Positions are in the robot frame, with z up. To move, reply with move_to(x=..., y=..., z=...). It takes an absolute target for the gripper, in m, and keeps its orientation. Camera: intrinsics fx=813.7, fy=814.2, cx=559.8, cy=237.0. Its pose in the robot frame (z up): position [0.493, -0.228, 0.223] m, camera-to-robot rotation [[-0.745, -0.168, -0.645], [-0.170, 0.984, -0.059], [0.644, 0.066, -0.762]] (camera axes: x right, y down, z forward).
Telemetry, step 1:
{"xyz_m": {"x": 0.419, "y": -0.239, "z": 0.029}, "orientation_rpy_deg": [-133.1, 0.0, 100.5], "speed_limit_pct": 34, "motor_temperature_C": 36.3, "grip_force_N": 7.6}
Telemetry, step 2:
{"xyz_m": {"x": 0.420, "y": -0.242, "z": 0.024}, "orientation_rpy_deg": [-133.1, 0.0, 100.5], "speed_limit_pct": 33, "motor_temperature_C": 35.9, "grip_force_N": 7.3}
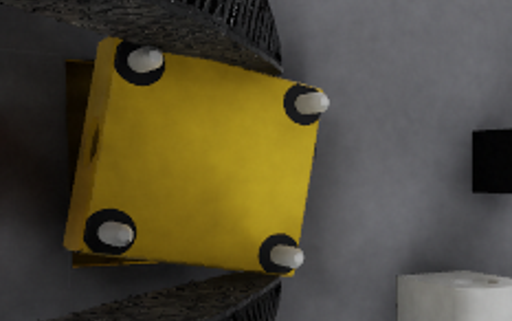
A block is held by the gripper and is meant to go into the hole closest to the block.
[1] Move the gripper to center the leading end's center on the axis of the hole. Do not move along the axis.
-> move_to(x=0.421, y=-0.242, z=0.024)

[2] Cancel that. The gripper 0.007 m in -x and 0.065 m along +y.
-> move_to(x=0.413, y=-0.177, z=0.024)

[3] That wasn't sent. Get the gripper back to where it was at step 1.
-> move_to(x=0.419, y=-0.239, z=0.029)
